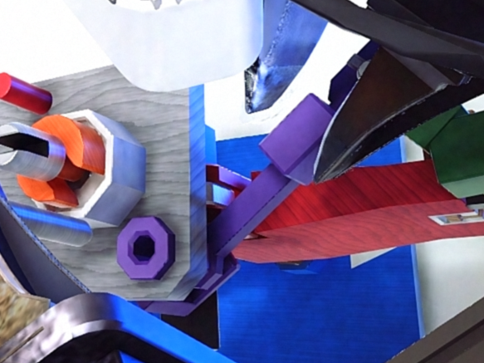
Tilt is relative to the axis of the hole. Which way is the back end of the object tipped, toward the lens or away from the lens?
Toward the lens
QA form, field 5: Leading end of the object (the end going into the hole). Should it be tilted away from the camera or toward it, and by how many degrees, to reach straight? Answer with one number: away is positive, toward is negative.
-4°
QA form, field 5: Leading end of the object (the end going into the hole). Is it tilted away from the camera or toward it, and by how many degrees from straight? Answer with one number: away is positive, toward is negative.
4°
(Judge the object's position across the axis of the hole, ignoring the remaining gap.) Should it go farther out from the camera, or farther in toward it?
Farther out from the camera, 2.3 mm.
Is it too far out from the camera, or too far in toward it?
Too far in toward the camera, 2.3 mm.
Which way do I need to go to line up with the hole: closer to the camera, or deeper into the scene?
Deeper into the scene.
